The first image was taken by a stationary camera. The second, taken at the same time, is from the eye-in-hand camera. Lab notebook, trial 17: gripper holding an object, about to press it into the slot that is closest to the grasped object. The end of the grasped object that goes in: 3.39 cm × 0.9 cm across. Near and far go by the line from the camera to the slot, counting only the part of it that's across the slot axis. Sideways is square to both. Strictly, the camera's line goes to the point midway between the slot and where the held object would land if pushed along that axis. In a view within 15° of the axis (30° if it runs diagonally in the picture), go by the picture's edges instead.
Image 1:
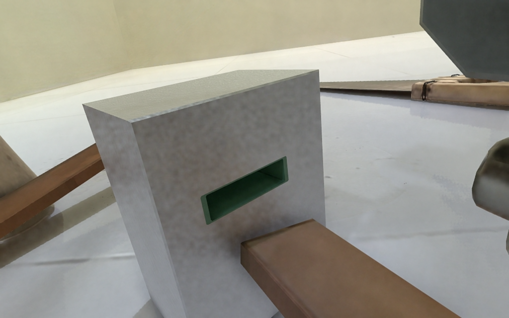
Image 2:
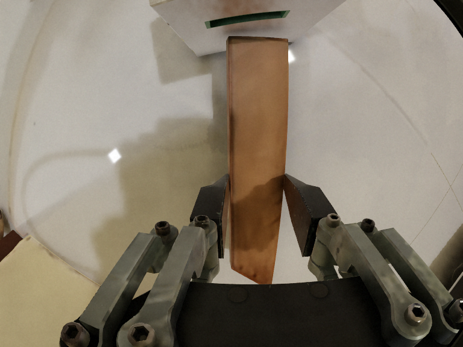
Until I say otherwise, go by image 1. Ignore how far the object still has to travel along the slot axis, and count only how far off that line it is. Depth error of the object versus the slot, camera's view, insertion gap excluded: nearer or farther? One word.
farther
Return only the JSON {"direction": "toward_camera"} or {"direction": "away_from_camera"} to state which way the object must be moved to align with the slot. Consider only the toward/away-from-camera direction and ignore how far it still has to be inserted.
{"direction": "toward_camera"}
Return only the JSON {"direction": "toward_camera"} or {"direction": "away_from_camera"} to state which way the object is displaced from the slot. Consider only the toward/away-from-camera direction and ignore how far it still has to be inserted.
{"direction": "away_from_camera"}
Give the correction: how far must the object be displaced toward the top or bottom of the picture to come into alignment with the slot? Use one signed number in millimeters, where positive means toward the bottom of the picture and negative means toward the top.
-12 mm
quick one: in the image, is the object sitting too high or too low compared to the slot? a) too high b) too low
b
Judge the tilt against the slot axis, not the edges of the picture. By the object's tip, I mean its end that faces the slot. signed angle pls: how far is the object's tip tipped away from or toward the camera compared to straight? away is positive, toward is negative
+7.1°
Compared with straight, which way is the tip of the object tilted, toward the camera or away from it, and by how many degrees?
Away from the camera, 7.1°
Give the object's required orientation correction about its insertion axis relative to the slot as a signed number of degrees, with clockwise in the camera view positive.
-9.5°
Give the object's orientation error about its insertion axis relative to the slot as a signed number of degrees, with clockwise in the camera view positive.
9.5°
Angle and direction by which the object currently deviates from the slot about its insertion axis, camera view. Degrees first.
9.5° clockwise
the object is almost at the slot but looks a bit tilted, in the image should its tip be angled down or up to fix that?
its tip should be angled down.
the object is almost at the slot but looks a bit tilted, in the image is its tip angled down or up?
its tip is angled up.
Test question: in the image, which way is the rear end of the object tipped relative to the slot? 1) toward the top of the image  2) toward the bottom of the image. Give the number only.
2
